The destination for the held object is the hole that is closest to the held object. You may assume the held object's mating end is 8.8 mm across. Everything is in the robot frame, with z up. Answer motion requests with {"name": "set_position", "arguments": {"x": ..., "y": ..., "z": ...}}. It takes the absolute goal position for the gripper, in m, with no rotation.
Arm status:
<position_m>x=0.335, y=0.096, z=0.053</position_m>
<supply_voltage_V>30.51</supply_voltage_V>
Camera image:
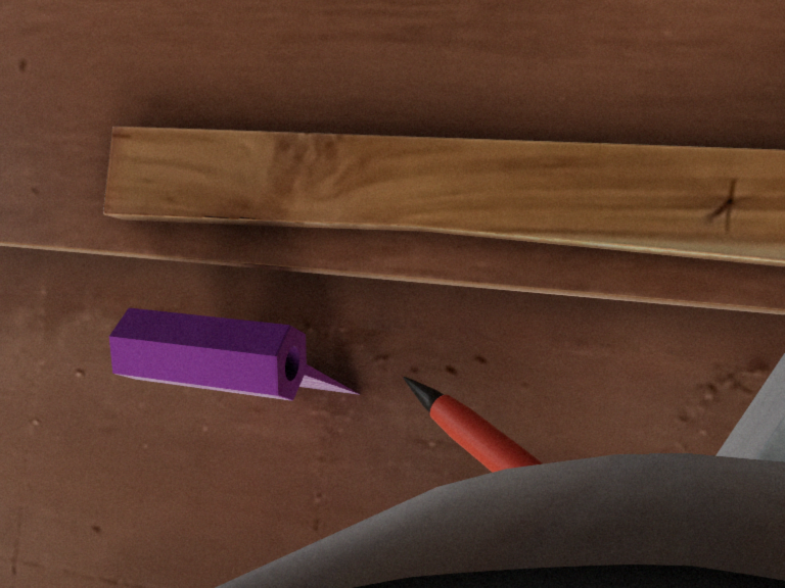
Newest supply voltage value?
30.51 V
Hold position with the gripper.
{"name": "set_position", "arguments": {"x": 0.335, "y": 0.096, "z": 0.053}}
